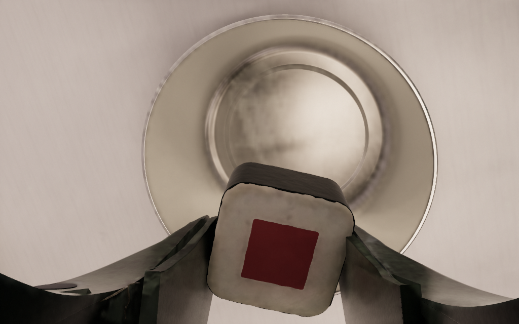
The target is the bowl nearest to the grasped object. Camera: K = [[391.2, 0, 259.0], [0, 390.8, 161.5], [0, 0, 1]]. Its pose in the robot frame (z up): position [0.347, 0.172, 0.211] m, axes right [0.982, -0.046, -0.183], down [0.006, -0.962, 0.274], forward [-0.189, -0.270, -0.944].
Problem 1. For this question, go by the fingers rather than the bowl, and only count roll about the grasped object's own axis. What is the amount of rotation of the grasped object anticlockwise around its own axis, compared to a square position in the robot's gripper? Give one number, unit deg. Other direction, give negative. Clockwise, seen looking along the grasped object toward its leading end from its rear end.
-13
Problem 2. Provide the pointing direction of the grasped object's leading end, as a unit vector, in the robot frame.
[-0.14, -0.01, -0.99]
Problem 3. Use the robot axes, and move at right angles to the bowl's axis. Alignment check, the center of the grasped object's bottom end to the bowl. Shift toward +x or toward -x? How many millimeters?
-x, 0.2 mm
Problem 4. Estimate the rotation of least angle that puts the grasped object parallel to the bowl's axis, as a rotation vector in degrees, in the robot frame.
[1, -8, 0]
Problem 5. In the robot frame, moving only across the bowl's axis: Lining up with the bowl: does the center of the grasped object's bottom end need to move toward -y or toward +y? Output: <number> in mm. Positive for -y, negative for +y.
-16.7
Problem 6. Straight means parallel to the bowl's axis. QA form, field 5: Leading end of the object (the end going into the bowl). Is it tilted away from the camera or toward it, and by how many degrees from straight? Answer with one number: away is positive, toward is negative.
4°
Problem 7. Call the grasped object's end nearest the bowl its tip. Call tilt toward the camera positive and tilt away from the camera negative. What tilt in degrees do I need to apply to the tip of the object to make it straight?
+4°
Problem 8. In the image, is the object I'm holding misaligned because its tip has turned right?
No
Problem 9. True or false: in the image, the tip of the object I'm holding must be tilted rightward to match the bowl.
True
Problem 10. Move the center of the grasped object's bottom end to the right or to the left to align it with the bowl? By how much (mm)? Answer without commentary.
left, 6.2 mm
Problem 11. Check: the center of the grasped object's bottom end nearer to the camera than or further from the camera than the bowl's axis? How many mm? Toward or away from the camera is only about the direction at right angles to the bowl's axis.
further, 15.5 mm
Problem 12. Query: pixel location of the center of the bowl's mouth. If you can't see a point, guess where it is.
(279, 172)
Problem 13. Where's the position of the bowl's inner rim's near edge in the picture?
(333, 27)
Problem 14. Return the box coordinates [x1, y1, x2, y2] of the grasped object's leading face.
[213, 156, 348, 281]
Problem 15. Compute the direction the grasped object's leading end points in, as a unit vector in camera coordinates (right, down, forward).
[0.05, -0.26, 0.96]
